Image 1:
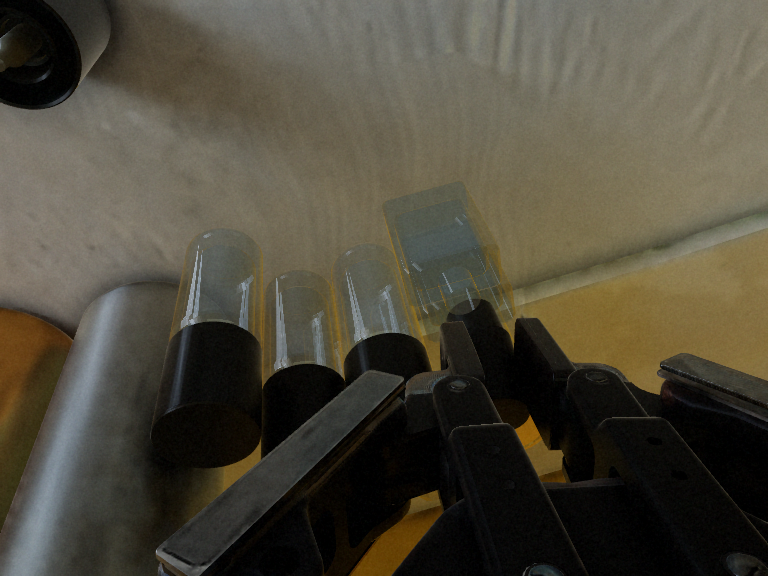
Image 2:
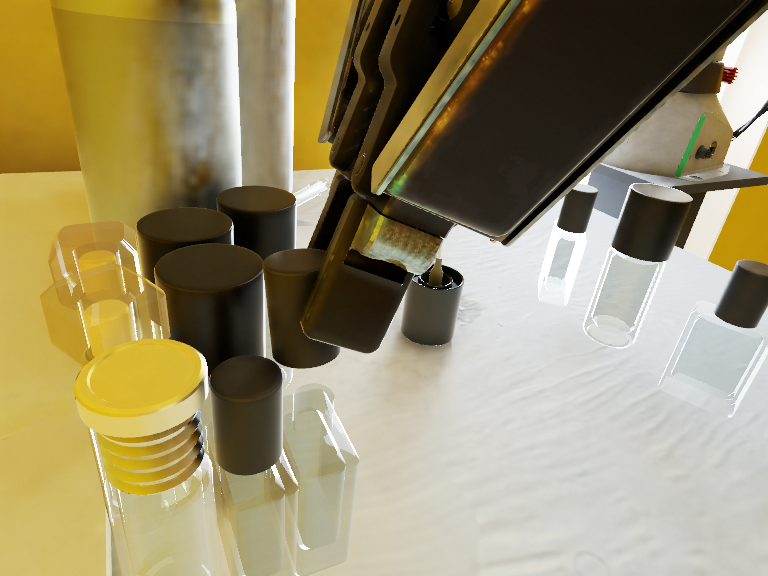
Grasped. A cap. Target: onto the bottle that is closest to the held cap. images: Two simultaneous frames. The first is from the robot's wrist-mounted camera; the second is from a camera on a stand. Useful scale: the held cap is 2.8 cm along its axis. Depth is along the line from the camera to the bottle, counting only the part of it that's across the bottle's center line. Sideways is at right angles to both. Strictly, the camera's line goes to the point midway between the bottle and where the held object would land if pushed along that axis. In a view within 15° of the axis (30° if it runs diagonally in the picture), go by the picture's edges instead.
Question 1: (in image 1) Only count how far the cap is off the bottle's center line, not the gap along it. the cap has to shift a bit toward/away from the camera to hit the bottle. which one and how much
toward, 3.0 mm

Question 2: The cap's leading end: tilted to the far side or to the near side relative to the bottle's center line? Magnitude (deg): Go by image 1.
Near side, 2.2 degrees

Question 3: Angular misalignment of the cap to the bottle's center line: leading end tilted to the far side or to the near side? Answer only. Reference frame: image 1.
Near side

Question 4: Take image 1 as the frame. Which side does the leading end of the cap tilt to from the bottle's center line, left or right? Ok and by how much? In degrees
Right, 7.6 degrees

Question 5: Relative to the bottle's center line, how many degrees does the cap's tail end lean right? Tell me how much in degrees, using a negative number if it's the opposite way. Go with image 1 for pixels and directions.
-7.6
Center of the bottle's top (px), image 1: (463, 301)
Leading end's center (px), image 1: (481, 344)
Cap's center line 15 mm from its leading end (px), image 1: (489, 382)
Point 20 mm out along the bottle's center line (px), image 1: (479, 342)
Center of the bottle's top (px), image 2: (313, 396)
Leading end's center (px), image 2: (306, 350)
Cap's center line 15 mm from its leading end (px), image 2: (302, 302)
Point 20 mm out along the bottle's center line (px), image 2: (316, 342)
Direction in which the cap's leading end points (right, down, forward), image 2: [0.01, 0.91, 0.41]
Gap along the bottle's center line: 18.5 mm
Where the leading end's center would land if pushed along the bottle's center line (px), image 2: (305, 400)
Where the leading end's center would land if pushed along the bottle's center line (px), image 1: (465, 306)
